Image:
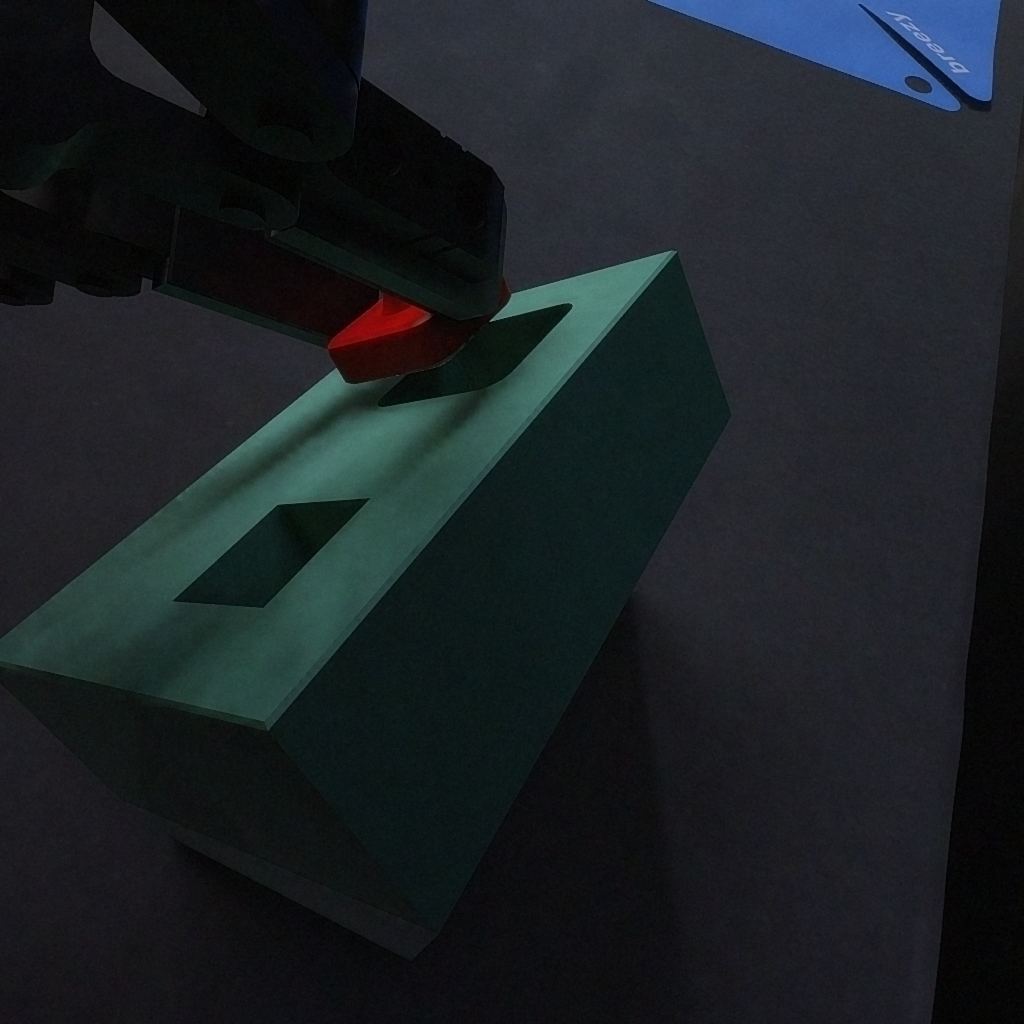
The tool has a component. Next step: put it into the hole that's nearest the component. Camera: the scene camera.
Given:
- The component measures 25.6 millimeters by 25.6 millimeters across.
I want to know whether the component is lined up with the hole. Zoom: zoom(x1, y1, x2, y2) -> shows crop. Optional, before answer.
zoom(150, 210, 590, 650)
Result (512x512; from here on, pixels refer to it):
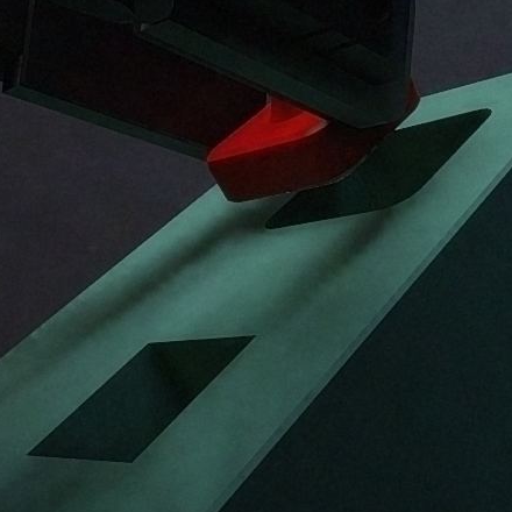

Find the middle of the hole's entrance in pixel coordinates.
(377, 168)

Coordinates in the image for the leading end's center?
(326, 153)

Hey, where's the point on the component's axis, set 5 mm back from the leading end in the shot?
(310, 123)

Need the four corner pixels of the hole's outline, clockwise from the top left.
(253, 232), (357, 139), (502, 103), (404, 205)

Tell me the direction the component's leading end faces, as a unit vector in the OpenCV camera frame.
[0.41, 0.78, 0.47]

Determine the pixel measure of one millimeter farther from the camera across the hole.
1.9

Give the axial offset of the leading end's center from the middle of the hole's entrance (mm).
5 mm

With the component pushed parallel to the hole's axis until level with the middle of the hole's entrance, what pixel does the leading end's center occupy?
(339, 180)

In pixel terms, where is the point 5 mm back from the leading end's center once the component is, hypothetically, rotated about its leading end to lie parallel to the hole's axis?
(310, 123)

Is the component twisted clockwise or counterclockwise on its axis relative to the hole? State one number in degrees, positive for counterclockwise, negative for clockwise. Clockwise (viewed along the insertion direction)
0

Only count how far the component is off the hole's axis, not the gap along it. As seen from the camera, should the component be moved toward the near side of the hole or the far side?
near

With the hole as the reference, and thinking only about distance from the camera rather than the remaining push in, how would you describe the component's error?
Further from the camera than the target
